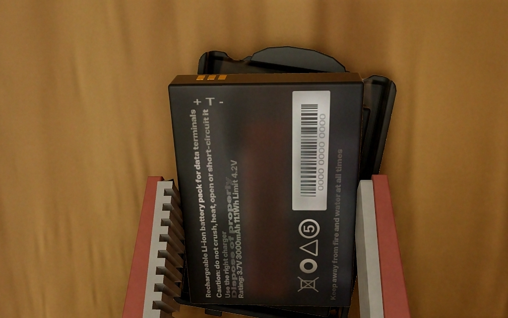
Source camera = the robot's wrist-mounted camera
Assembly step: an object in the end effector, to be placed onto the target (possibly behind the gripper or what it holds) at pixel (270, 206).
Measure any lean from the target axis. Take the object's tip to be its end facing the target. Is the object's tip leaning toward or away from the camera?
It's leaning toward the camera.
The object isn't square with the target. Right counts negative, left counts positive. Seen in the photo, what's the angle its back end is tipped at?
-2°
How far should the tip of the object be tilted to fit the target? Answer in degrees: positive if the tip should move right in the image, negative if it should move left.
+2°
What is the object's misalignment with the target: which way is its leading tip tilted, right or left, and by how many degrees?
Left, 2 degrees
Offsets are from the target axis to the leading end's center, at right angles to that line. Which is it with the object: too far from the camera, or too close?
Too close to the camera, 7.7 mm.
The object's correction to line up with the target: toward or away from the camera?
Away
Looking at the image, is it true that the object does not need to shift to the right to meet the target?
No
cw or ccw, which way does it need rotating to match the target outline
cw
